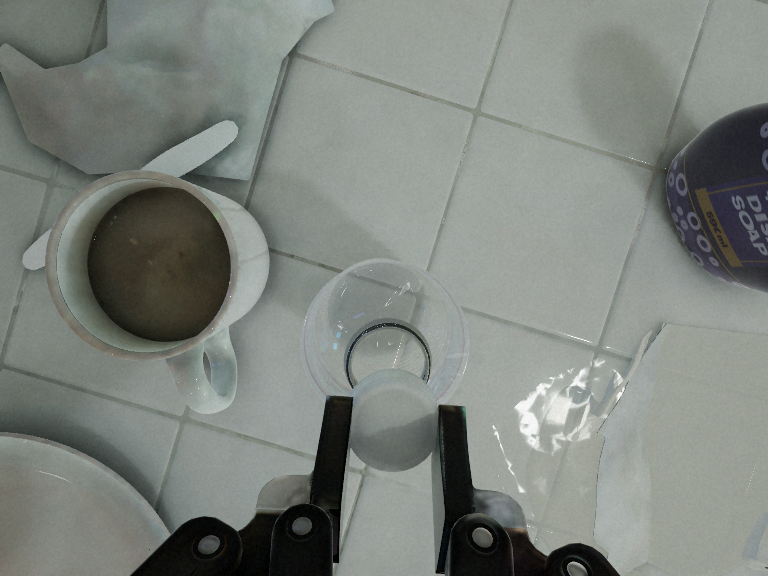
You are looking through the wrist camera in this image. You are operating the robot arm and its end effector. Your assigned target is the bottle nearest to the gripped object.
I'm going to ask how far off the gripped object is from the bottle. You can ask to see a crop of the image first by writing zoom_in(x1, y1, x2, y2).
zoom_in(250, 260, 480, 490)
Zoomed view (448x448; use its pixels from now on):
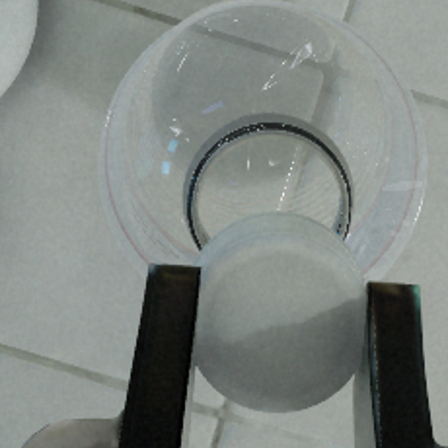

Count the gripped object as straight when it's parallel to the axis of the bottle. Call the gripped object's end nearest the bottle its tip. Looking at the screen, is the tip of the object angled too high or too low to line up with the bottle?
Too high

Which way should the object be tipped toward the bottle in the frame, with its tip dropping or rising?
dropping

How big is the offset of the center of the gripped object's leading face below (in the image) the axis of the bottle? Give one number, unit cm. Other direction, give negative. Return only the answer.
1.1

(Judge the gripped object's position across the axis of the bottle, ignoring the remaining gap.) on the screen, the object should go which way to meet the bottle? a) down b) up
b
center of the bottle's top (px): (270, 210)
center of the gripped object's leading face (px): (276, 298)
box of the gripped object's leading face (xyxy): [186, 210, 365, 384]
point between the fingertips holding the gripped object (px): (276, 324)
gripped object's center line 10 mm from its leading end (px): (278, 319)
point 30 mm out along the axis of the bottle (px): (277, 251)
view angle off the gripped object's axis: 17°

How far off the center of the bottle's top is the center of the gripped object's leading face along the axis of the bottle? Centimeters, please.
Unclear when looking along the axis: probably 0.6 to 2.7 cm. A side view would help.
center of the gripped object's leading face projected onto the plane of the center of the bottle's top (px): (273, 281)
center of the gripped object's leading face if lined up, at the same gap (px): (272, 222)
